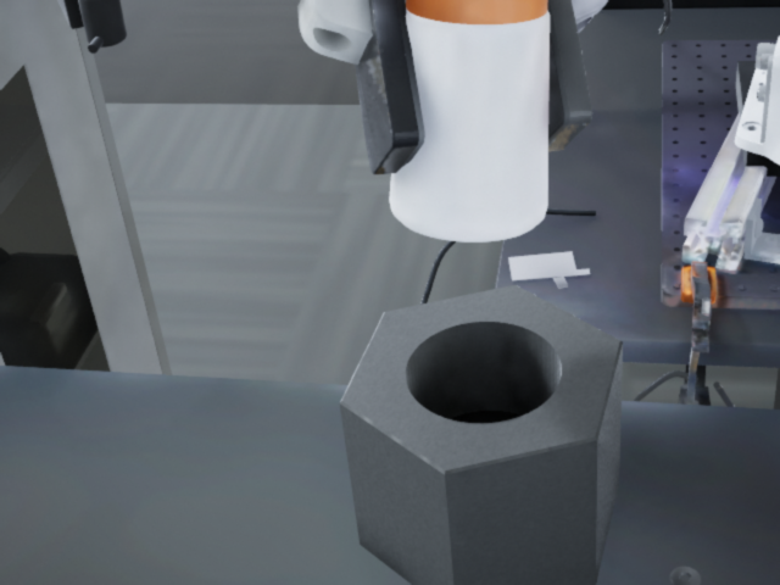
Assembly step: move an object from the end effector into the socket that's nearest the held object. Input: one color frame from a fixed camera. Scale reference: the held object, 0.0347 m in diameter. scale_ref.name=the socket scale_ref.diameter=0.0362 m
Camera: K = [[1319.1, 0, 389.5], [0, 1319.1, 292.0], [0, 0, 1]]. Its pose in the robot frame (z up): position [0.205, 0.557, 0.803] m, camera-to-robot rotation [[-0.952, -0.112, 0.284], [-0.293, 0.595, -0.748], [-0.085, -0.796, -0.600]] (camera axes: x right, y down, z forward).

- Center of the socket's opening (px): (483, 370)
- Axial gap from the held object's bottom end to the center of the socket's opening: 37.4 mm
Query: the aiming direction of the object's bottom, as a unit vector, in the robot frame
[0.03, 0.22, -0.97]
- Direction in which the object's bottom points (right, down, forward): [-0.01, 0.90, 0.43]
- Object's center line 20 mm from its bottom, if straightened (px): (463, 138)
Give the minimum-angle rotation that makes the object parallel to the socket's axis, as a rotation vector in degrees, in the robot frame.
[-13, 2, 0]
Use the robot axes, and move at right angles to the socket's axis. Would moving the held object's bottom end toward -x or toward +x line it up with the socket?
-x
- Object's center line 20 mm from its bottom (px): (471, 129)
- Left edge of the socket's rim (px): (405, 374)
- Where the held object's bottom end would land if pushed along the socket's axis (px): (475, 347)
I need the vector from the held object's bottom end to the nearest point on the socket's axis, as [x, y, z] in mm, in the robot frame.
[-3.7, 7.6, 0.0]
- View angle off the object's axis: 68.2 degrees
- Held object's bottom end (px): (467, 216)
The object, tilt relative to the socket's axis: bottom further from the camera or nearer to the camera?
Nearer
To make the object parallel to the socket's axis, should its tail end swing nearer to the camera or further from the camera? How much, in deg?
12.0 degrees nearer
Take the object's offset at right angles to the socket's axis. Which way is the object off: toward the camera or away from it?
Away from the camera, 8.3 mm.
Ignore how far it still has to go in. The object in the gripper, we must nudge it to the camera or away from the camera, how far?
To the camera, 8.3 mm.
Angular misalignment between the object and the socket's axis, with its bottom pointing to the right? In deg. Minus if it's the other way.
-5.4
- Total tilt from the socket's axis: 13.1 degrees
